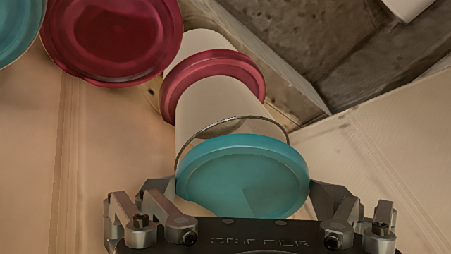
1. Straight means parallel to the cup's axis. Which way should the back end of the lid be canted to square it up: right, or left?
It should be canted right.
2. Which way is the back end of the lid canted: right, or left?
It's canted left.
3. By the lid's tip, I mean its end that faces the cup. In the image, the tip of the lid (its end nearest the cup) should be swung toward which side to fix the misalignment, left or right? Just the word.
left
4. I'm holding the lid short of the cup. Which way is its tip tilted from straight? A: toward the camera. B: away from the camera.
B
